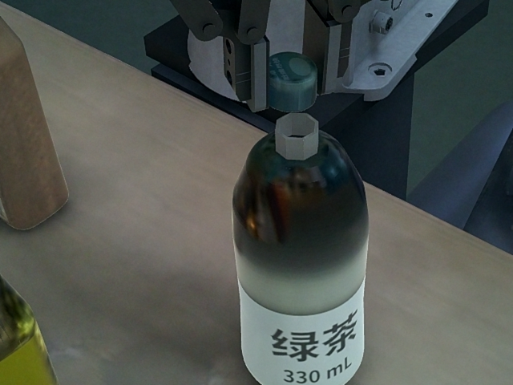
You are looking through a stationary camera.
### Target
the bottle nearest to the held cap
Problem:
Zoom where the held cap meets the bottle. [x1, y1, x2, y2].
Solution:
[210, 50, 330, 170]
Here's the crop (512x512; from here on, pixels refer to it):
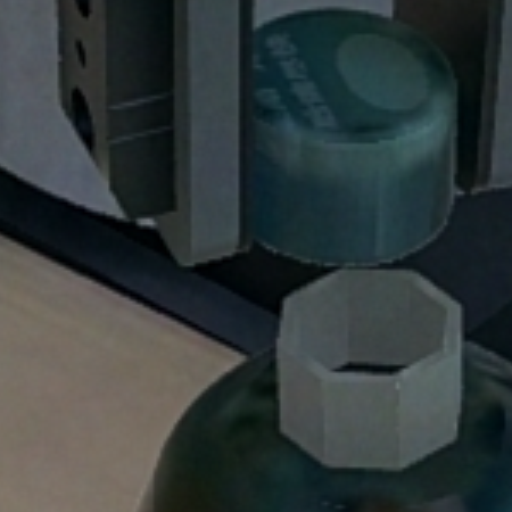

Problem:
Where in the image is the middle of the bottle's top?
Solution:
(369, 325)

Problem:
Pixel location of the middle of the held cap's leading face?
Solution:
(337, 197)

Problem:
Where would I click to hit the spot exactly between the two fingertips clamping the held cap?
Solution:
(324, 118)

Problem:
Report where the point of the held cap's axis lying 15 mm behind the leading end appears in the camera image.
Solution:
(341, 76)

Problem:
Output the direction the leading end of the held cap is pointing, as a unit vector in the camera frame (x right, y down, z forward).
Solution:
[-0.01, 0.74, 0.67]

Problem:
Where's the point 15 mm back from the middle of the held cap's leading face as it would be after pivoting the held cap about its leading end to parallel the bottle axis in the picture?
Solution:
(333, 77)

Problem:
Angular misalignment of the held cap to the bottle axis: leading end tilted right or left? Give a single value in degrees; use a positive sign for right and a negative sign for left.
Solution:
-3

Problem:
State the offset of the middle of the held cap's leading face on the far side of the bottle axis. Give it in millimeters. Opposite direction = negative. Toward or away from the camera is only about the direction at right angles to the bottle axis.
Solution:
-1.2

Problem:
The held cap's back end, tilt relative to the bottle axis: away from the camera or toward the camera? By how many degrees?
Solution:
away, 1°

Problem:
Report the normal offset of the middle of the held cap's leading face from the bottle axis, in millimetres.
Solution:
3.1 mm
